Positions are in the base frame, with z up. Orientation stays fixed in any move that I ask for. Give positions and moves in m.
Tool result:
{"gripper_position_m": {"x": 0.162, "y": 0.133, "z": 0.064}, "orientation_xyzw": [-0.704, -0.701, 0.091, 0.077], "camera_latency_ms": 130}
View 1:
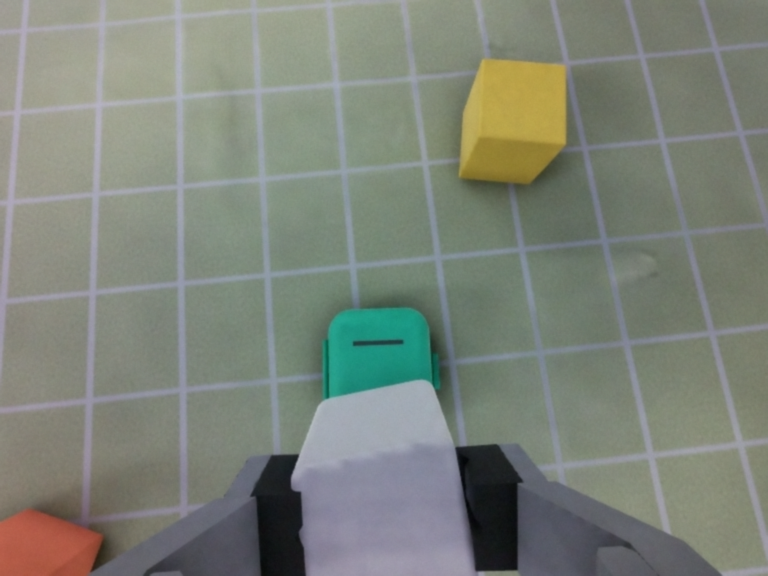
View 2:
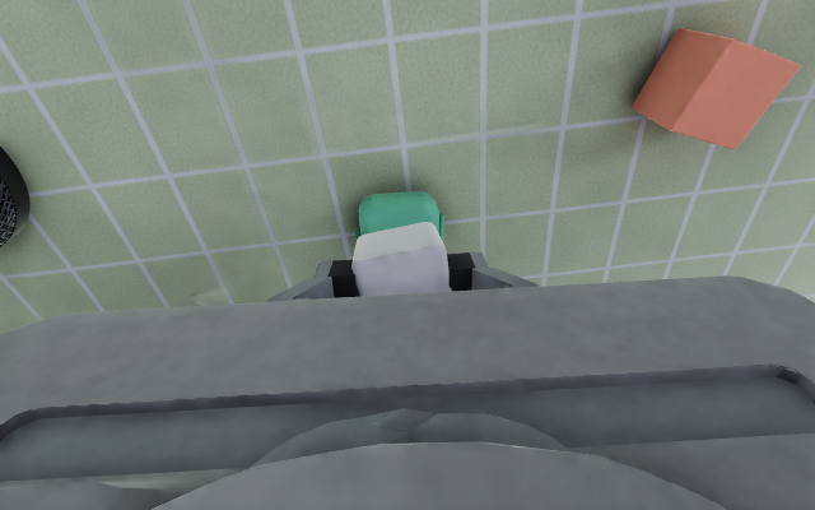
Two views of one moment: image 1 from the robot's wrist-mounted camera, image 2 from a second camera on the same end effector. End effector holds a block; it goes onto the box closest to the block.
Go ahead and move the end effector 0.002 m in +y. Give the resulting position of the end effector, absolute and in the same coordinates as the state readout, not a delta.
{"x": 0.162, "y": 0.135, "z": 0.064}
